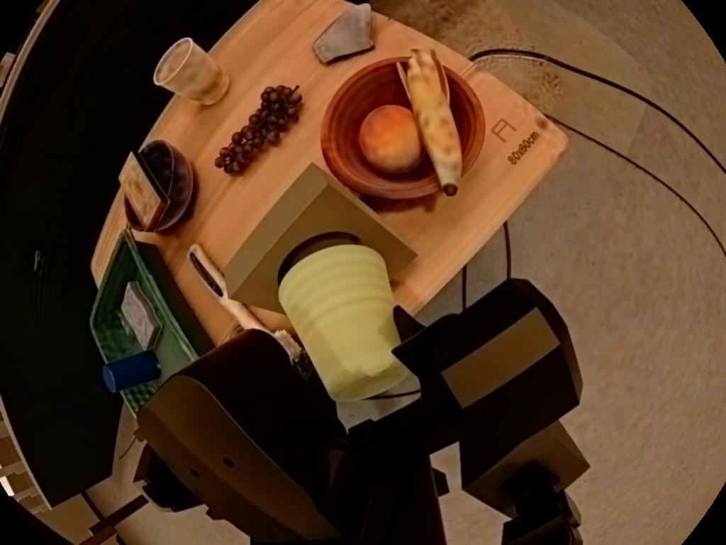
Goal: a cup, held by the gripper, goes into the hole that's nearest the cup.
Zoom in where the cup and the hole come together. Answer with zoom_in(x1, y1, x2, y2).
zoom_in(130, 80, 490, 440)
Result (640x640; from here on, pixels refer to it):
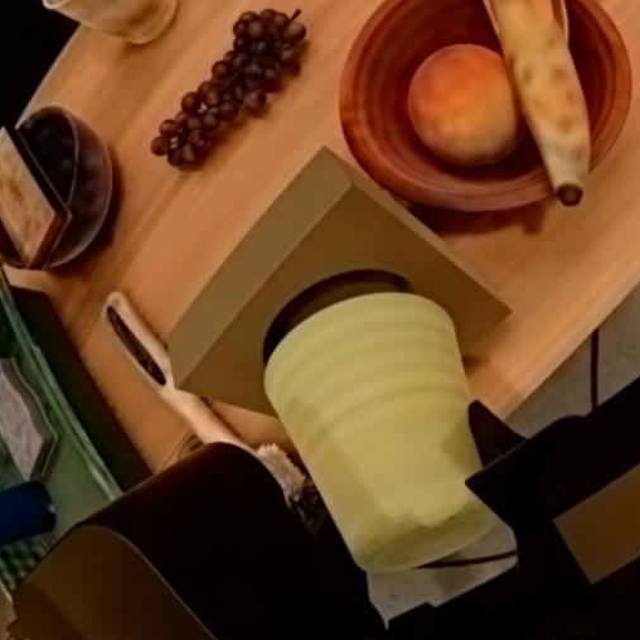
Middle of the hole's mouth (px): (346, 338)
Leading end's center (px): (362, 365)
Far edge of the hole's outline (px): (367, 382)
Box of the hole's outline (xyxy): [263, 269, 423, 395]
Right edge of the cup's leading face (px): (453, 326)
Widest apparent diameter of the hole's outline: 170 px
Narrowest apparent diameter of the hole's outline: 112 px
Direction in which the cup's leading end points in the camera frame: [-0.35, -0.73, 0.58]
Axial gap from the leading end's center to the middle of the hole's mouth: 33.8 mm
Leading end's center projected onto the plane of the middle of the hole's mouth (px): (334, 310)
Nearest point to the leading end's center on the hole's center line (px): (372, 392)
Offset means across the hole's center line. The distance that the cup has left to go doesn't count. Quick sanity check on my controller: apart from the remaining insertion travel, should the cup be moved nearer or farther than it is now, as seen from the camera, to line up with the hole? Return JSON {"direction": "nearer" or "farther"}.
{"direction": "farther"}
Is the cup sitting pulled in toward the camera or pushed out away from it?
Pulled in toward the camera, 20.6 mm.
